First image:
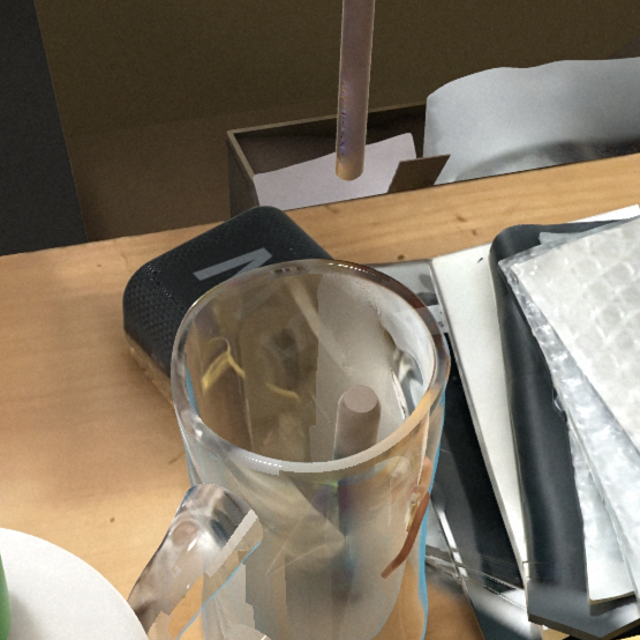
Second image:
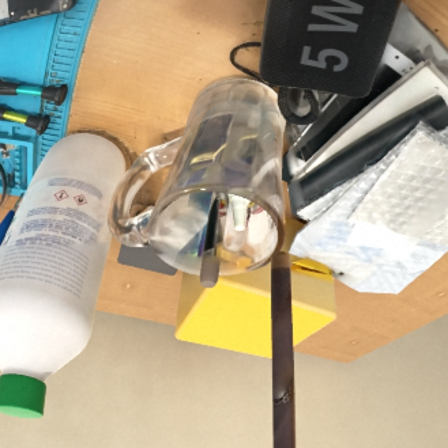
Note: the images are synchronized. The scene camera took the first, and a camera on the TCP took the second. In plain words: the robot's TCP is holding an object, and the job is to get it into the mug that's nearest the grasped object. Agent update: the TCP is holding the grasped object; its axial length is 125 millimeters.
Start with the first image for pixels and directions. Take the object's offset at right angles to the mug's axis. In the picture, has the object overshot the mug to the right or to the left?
It has overshot to the right.

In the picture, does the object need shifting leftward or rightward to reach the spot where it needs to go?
It needs shifting leftward.

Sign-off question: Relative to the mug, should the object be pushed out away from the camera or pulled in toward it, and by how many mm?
In toward the camera, 37.6 mm

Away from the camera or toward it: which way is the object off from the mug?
away
